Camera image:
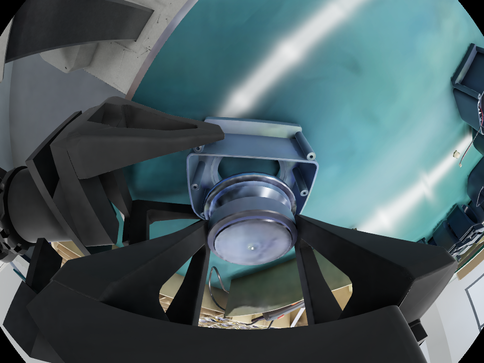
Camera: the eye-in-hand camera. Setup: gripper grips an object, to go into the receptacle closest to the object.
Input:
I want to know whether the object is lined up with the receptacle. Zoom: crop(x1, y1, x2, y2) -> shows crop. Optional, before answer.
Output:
crop(110, 80, 360, 330)
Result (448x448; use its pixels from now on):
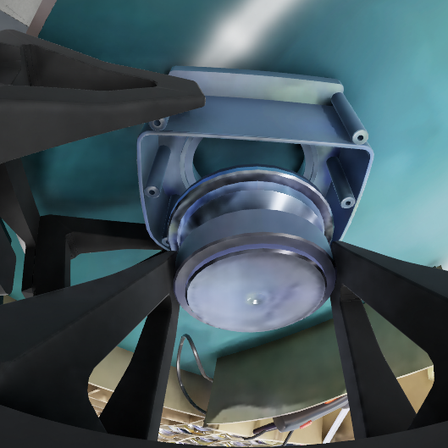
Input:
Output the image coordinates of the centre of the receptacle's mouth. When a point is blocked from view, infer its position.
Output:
[251, 208]
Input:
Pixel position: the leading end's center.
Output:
[250, 232]
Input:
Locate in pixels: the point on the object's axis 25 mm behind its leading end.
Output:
[256, 295]
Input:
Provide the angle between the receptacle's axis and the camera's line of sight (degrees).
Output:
42°
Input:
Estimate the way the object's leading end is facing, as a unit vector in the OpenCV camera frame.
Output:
[-0.03, -0.58, 0.81]
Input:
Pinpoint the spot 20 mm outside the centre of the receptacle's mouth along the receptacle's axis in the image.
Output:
[253, 251]
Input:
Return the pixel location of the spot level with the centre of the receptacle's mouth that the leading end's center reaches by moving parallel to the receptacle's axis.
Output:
[249, 202]
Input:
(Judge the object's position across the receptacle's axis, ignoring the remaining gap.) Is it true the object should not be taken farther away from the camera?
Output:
No
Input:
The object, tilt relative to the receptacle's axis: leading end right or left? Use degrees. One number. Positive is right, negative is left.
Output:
-2
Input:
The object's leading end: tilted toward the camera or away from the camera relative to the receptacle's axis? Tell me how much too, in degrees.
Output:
Away, 2°
